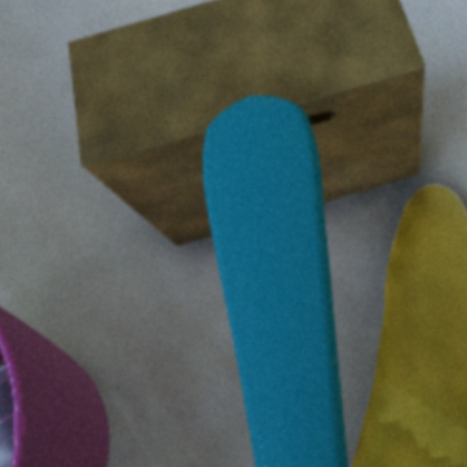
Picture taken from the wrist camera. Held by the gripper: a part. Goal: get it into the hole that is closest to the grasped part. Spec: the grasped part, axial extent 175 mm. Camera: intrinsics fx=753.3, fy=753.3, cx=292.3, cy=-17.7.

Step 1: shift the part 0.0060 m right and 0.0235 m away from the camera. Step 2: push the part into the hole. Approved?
Not yet. Swing the part's back end 4 degrees right and 14 degrees away from the camera, pivoting on its leading end. Then make that move, and push it straight in.
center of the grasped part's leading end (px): (252, 101)
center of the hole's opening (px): (286, 127)
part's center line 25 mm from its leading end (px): (266, 205)
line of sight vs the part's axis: 52 degrees
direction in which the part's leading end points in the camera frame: [-0.15, -0.68, 0.72]
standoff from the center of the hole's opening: 0.0017 m
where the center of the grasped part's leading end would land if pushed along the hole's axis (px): (250, 94)
